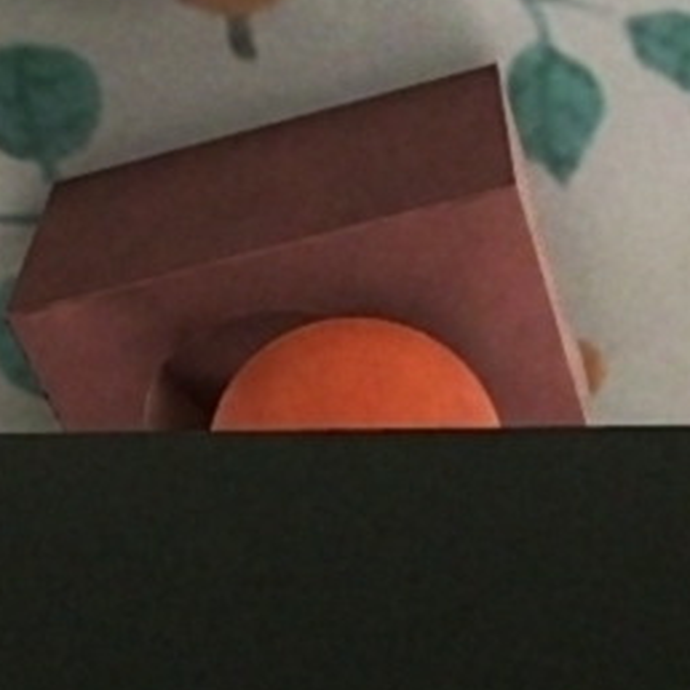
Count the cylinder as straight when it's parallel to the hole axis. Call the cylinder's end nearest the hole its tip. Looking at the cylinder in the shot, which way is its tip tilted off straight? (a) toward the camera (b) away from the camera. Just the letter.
b
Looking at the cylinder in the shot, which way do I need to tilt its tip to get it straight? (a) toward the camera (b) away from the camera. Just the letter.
a
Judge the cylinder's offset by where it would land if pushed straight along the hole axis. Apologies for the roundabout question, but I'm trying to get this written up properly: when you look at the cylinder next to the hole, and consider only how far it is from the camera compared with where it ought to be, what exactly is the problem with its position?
It's too close to the camera
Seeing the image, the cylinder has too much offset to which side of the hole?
The right
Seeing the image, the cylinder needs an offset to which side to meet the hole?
The left
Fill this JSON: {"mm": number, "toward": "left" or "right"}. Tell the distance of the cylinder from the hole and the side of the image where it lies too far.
{"mm": 10, "toward": "right"}
